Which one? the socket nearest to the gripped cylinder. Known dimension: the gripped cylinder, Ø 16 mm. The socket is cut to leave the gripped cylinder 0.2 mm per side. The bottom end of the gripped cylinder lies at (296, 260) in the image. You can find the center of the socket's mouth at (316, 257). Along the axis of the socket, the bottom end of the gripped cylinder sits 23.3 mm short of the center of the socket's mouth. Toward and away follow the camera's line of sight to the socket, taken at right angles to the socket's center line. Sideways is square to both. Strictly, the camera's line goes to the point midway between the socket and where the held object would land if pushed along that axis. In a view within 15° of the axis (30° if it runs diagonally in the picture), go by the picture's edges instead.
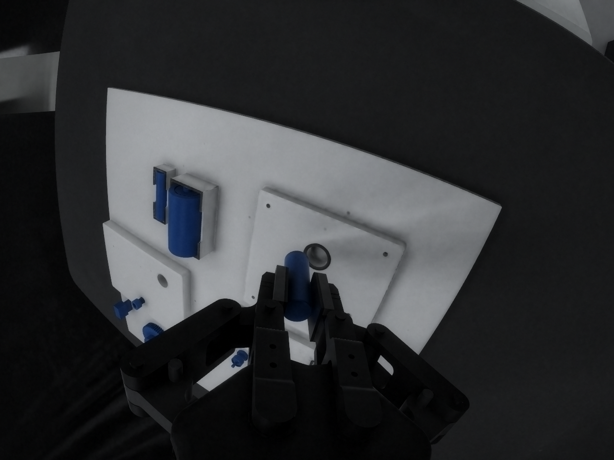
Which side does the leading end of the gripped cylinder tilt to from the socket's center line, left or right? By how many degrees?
Left, 23 degrees
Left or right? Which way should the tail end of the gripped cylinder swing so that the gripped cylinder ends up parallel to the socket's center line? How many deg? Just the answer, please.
Left, 23 degrees
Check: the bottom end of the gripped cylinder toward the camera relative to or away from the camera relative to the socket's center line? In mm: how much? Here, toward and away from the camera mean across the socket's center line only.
Toward, 3.2 mm
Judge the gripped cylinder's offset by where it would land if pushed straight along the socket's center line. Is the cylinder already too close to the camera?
Yes
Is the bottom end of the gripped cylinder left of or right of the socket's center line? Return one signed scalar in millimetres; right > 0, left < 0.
-8.3
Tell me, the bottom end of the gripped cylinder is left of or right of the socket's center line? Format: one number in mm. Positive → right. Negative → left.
-8.3
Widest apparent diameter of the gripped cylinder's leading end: 24 px
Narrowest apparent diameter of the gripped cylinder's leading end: 20 px
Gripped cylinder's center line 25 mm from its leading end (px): (296, 283)
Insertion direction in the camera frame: [0.41, -0.36, 0.84]
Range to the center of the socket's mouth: 22.6 cm
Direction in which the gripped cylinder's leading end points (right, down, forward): [-0.03, -0.45, 0.89]
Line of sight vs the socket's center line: 35 degrees
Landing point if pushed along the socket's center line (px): (310, 246)
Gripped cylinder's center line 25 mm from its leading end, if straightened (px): (278, 279)
